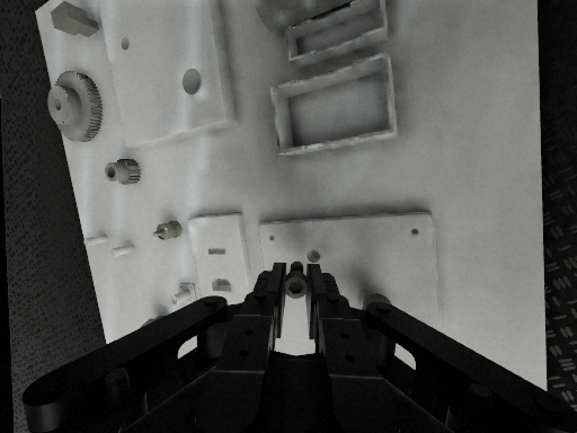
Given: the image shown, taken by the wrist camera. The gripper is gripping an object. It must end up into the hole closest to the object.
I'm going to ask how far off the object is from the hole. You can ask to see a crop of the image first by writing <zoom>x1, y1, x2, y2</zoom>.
<zoom>240, 180, 360, 300</zoom>
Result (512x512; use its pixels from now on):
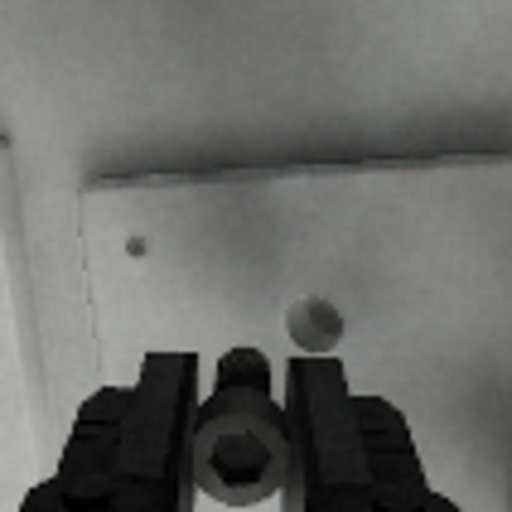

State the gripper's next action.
Swing the object's rear end 22.2° to the left, pivoting on its leading end. Shift the object 6.0 mm to the right and 4.2 mm toward the top of the picture. Then push it straight in.
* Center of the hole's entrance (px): (313, 324)
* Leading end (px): (243, 372)
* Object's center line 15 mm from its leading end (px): (241, 415)
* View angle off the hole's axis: 26.5°
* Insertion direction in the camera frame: [0.42, -0.16, 0.89]
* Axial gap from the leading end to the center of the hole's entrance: 12.9 mm
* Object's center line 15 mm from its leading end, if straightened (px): (199, 408)
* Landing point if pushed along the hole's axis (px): (276, 345)
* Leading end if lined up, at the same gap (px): (282, 350)
